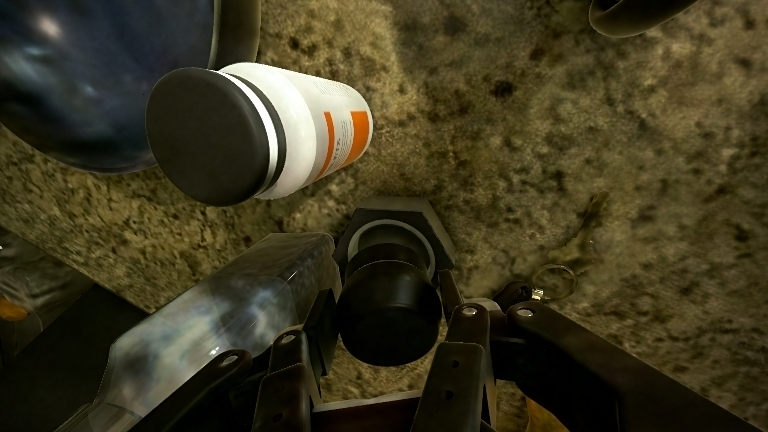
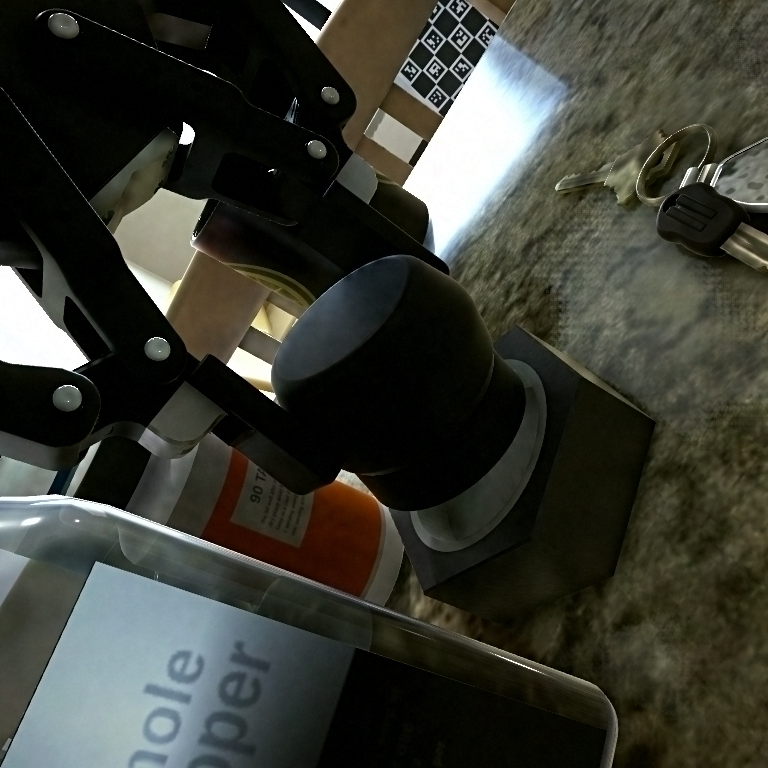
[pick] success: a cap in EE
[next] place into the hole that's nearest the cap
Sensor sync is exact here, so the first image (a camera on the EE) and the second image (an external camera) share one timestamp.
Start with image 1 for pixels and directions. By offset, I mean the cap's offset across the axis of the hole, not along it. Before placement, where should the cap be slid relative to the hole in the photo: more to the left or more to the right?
It should be slid more to the left.

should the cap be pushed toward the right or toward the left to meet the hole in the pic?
toward the left

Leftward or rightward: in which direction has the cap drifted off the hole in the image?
Rightward

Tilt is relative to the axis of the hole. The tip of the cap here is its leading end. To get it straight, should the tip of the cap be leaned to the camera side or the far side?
Lean it 4° to the far side.

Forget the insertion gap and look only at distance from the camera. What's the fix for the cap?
Move it toward the camera.

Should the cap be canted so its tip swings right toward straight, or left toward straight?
Right

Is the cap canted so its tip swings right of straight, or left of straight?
Left

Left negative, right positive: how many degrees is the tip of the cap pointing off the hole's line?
-18°
